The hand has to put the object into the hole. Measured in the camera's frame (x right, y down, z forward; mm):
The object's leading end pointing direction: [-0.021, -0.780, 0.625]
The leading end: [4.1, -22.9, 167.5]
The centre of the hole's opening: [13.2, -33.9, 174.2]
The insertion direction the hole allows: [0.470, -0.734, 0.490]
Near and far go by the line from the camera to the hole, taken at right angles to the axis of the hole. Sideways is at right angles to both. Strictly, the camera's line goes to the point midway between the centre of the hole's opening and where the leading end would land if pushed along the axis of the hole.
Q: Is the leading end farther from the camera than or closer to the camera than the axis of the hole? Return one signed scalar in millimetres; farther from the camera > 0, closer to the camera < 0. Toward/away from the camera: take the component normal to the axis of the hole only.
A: 1.2
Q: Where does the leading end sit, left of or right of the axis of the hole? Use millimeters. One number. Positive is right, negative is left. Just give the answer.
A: -1.7
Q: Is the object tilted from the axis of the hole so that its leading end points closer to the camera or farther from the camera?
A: Farther
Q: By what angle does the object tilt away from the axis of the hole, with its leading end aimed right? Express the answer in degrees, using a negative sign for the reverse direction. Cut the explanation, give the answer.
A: -25
